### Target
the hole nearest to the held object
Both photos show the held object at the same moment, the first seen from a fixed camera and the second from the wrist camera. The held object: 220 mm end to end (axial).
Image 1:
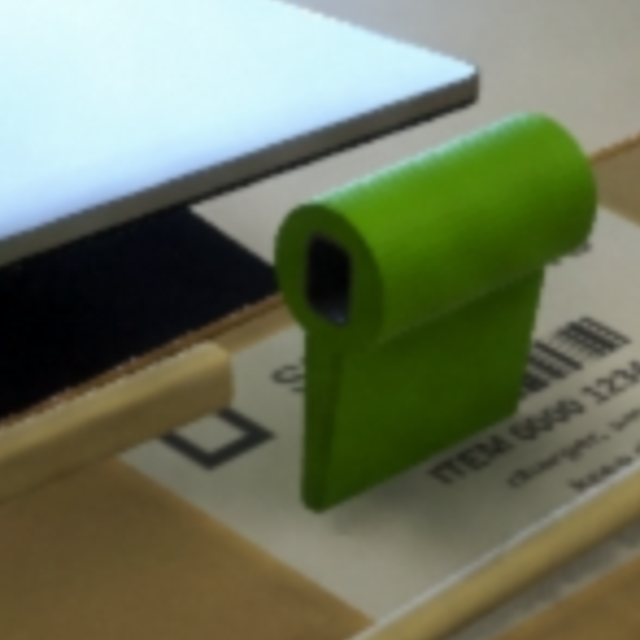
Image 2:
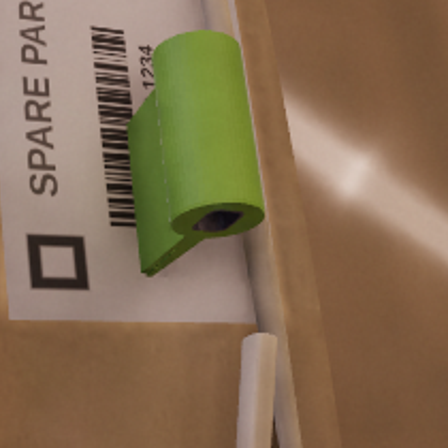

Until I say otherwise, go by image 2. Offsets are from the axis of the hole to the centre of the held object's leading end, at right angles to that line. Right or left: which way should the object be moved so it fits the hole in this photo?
left
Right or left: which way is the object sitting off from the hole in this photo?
right
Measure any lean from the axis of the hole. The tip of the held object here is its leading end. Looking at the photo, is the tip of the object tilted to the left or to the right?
To the right.
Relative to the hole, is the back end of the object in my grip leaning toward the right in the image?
No
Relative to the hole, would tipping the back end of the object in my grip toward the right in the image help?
Yes
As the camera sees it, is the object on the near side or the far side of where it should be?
the far side
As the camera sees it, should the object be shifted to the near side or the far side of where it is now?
the near side
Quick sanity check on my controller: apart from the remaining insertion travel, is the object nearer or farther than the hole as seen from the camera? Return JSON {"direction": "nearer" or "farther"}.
{"direction": "farther"}
